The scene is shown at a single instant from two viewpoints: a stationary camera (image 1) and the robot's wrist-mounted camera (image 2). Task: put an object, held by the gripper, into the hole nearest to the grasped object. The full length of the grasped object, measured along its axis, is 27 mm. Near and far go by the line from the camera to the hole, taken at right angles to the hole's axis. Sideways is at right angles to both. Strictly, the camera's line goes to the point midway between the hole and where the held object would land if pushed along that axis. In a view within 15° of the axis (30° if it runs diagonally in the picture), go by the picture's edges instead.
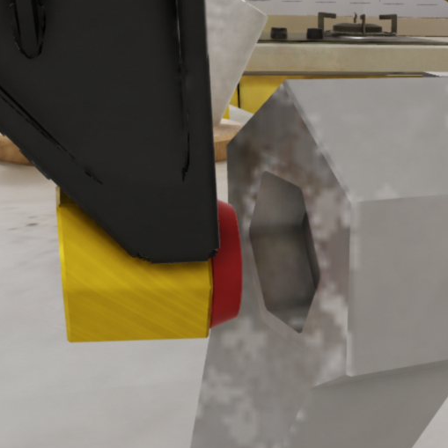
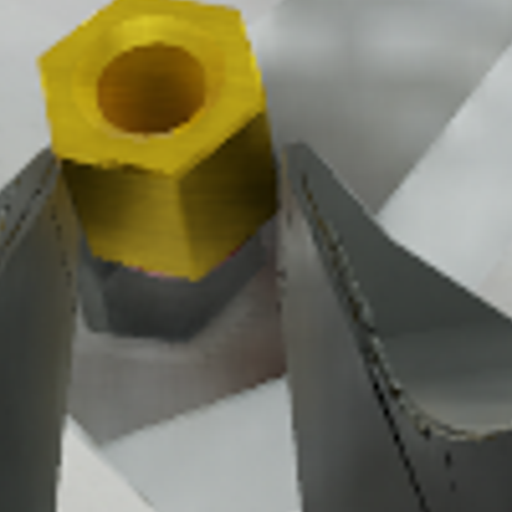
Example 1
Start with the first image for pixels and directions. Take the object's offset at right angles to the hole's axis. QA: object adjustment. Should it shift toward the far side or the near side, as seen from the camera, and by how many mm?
Near side, 4.4 mm
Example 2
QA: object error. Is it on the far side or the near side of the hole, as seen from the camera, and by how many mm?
Far side, 4.4 mm
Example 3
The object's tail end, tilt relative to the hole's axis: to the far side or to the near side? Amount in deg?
13 degrees to the far side
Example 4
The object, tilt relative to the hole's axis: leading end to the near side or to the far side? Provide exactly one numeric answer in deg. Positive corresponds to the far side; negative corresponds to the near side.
-13
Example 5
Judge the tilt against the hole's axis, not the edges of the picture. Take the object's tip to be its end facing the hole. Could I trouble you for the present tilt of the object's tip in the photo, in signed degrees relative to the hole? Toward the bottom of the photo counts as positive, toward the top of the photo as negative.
+5°
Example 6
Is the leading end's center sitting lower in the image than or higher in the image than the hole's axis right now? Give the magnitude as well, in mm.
0.6 mm lower
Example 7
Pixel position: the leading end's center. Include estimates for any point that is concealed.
[234, 261]
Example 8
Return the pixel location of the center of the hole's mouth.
[282, 252]
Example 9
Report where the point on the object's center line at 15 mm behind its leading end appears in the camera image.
[140, 262]
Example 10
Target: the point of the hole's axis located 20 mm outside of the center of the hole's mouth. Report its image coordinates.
[164, 264]
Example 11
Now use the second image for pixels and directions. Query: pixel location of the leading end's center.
[179, 210]
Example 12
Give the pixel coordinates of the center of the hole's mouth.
[165, 253]
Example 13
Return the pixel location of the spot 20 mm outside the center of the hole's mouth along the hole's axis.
[102, 158]
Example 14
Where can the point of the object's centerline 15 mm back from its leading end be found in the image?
[163, 141]
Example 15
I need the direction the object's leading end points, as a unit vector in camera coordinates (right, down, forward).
[0.09, 0.55, 0.83]
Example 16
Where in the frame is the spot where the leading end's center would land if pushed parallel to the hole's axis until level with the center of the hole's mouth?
[199, 241]
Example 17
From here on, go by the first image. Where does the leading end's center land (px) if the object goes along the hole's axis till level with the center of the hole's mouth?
[272, 257]
